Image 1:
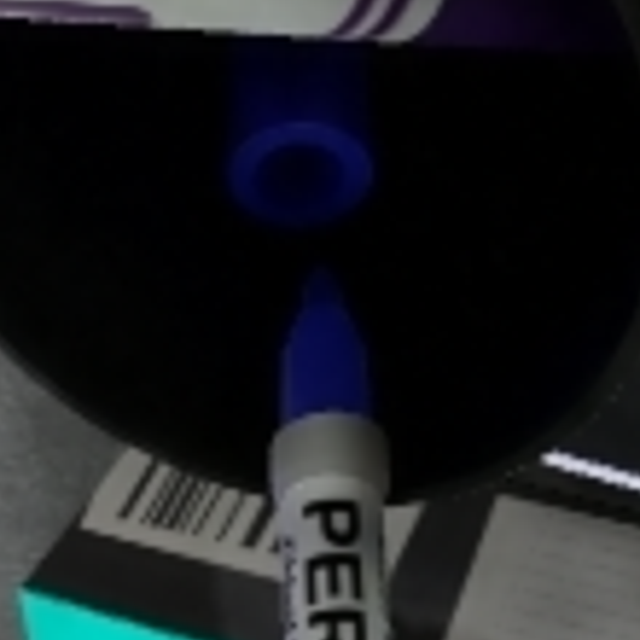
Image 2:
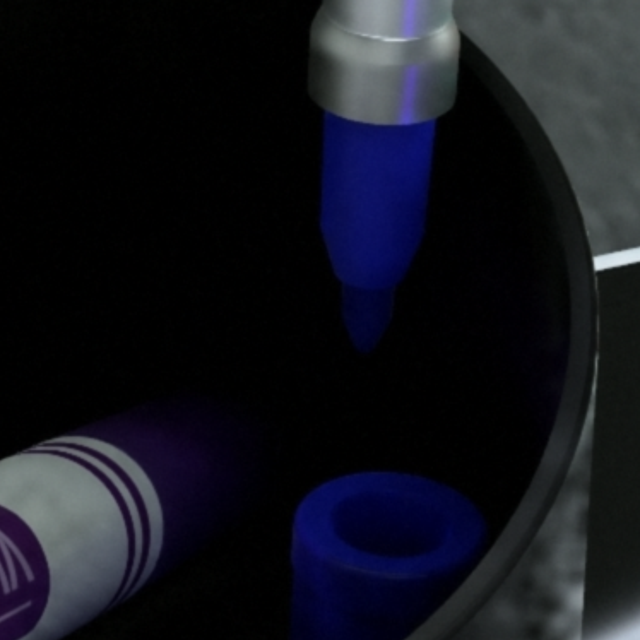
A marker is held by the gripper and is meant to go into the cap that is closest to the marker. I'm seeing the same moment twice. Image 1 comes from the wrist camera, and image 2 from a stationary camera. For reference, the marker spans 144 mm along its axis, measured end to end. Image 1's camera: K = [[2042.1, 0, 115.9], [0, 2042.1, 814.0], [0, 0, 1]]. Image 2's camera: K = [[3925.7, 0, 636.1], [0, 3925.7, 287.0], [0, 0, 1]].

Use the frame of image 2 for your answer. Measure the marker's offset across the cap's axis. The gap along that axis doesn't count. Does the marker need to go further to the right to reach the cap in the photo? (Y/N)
Y
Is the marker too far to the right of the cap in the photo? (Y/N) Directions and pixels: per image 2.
N
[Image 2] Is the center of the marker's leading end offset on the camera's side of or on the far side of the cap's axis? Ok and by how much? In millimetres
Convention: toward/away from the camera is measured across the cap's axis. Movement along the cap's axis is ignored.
far side, 1.0 mm
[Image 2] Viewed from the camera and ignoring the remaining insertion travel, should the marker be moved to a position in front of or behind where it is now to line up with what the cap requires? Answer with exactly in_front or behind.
in_front
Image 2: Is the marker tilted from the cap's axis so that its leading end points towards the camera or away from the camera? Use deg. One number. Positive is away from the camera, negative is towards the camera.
-1
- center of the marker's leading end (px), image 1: (320, 269)
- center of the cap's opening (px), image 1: (299, 177)
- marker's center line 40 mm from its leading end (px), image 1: (335, 593)
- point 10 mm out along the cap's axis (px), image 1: (300, 248)
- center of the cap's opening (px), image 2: (391, 522)
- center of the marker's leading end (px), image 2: (364, 348)
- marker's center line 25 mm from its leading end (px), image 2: (383, 68)
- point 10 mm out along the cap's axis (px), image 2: (400, 419)
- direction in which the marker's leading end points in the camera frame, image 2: [-0.09, 0.87, 0.48]
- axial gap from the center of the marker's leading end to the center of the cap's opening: 15.7 mm
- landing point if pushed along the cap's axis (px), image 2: (350, 512)
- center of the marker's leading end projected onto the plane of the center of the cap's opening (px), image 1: (317, 156)
